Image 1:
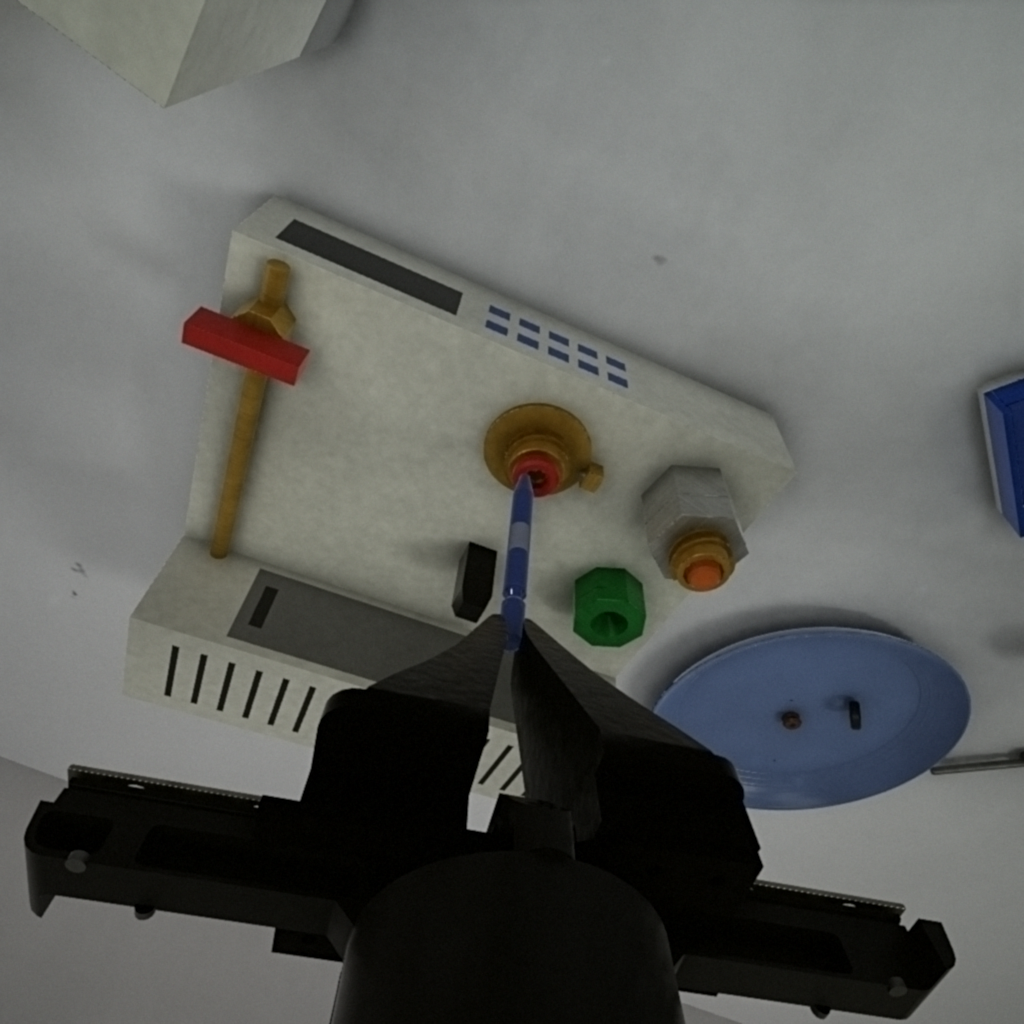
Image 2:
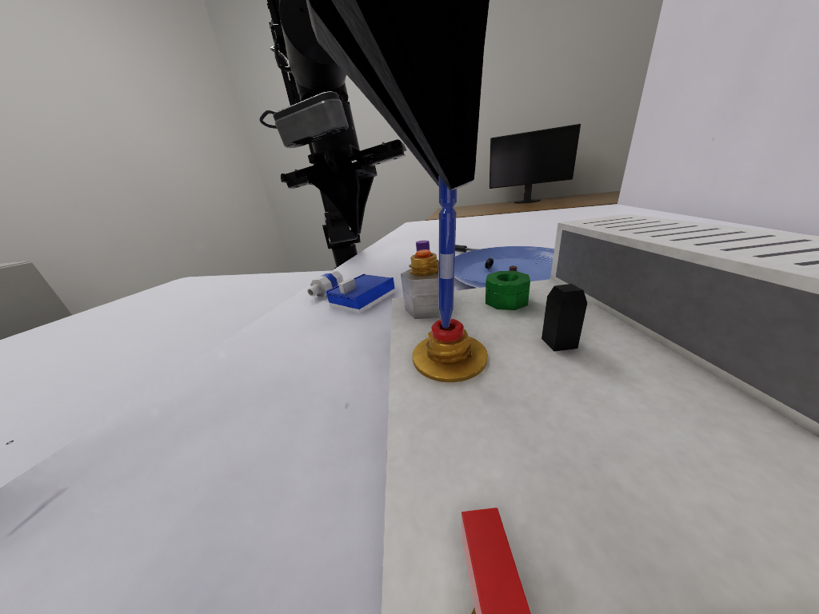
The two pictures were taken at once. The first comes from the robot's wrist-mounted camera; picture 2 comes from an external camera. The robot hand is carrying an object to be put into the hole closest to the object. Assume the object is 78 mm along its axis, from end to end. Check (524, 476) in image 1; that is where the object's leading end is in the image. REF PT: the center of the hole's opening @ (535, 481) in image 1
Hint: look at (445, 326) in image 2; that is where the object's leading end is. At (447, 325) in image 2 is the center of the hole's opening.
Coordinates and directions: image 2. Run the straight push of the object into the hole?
Not yet. Tilt the object's rear end 4° left, pivoting on its leading end. Move the object 1 mm right and 5 mm farther from the camera. Then slide it straight in.
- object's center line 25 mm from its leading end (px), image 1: (520, 522)
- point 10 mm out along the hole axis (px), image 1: (534, 497)
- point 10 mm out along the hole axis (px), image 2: (446, 309)
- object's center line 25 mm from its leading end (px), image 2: (446, 282)
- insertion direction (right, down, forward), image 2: [0.11, 0.90, 0.43]
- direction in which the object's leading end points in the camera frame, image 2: [0.04, 0.91, 0.41]
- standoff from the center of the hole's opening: 2 mm
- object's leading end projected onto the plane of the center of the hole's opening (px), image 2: (445, 330)
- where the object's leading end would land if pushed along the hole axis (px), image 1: (525, 473)
